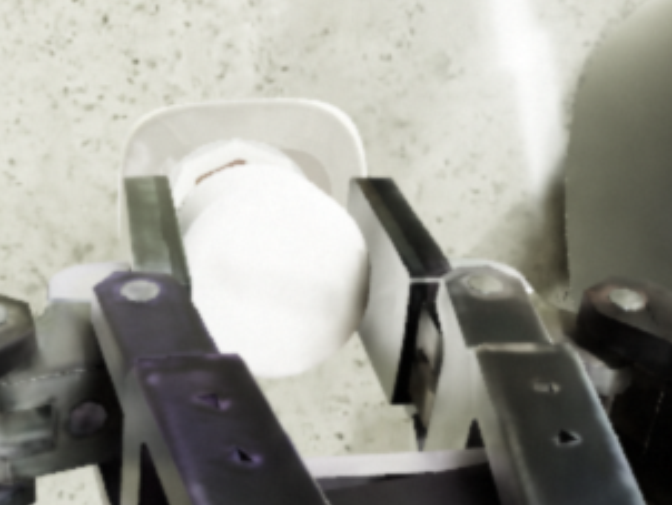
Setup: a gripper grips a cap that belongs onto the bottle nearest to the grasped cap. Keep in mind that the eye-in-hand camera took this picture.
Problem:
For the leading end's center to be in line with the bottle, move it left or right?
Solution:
Left

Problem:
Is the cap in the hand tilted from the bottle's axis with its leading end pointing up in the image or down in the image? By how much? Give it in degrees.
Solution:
10.3 deg up

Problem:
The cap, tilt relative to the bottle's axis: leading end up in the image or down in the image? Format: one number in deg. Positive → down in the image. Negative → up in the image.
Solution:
-10.3

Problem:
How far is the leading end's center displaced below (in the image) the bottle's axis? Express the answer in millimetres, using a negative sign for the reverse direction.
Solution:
6.9

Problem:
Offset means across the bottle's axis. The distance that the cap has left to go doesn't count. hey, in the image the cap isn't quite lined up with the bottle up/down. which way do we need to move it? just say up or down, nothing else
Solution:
up

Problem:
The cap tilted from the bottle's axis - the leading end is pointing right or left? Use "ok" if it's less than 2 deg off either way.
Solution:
Left

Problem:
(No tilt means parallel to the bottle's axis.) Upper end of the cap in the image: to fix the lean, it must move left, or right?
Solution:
left

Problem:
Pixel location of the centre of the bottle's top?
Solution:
(238,215)

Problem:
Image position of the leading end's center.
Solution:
(254,254)

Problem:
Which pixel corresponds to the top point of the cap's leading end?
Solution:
(255,162)

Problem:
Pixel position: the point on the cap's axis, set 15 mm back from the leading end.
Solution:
(267,271)

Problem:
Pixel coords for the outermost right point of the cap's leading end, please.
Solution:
(344,249)

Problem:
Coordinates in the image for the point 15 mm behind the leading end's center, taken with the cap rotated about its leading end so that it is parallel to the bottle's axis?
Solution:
(254,254)

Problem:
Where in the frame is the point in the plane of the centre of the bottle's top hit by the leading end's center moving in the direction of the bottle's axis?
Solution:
(254,254)
